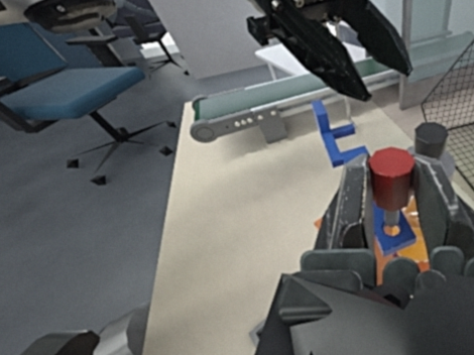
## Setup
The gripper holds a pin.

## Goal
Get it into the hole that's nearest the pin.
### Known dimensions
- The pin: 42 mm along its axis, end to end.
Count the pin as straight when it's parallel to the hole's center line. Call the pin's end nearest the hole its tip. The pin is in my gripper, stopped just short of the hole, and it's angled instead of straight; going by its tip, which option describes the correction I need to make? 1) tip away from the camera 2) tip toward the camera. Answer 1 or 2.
1
